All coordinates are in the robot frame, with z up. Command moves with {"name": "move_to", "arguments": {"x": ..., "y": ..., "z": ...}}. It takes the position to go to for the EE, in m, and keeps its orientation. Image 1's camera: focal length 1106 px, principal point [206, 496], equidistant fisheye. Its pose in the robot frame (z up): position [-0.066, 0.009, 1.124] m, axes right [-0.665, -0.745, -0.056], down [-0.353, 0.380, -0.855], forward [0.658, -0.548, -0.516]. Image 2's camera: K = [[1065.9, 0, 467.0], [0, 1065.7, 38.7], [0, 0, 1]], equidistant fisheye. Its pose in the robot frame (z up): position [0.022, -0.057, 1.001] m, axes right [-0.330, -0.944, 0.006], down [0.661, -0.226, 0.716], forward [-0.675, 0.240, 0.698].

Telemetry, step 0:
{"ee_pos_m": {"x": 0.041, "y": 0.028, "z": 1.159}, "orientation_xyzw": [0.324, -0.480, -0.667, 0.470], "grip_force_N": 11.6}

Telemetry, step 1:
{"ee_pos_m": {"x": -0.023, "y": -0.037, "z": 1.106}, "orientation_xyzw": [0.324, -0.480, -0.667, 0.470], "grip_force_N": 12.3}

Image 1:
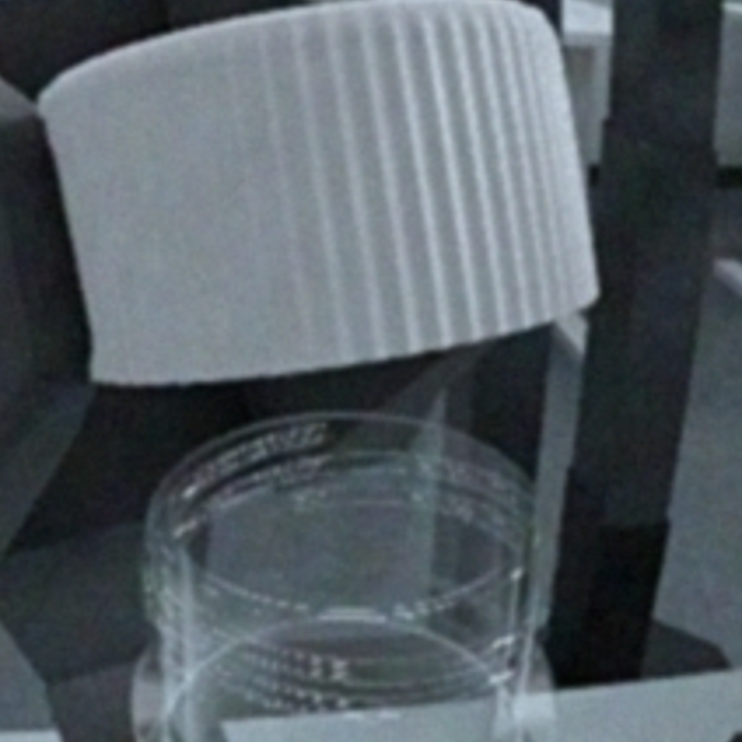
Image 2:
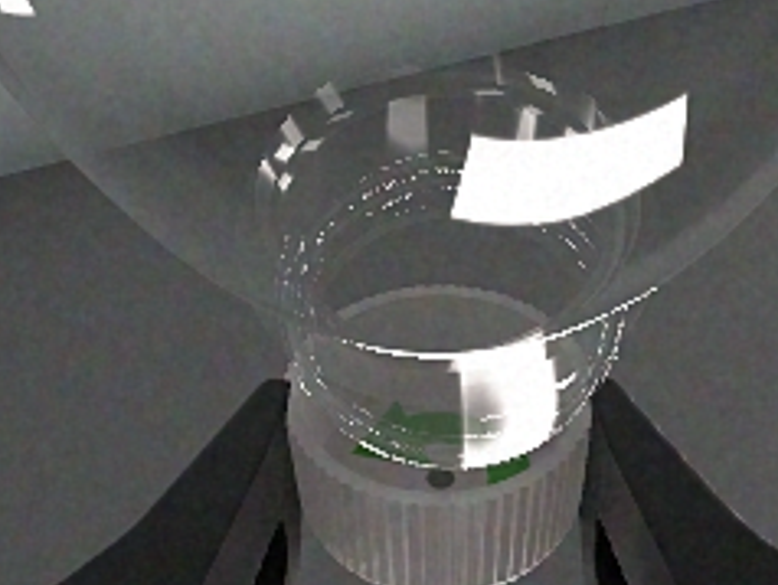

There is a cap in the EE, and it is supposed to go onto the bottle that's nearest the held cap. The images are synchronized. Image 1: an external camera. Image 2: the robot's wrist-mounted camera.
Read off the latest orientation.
[0.324, -0.480, -0.667, 0.470]

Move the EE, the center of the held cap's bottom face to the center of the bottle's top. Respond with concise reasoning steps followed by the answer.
Now at {"x": -0.023, "y": -0.037, "z": 1.106}
Move by {"x": 0.001, "y": -0.002, "z": -0.014}
x: -0.023 + 0.001 = -0.022
y: -0.037 - 0.002 = -0.039
z: 1.106 - 0.014 = 1.092
Answer: {"name": "move_to", "arguments": {"x": -0.022, "y": -0.039, "z": 1.092}}
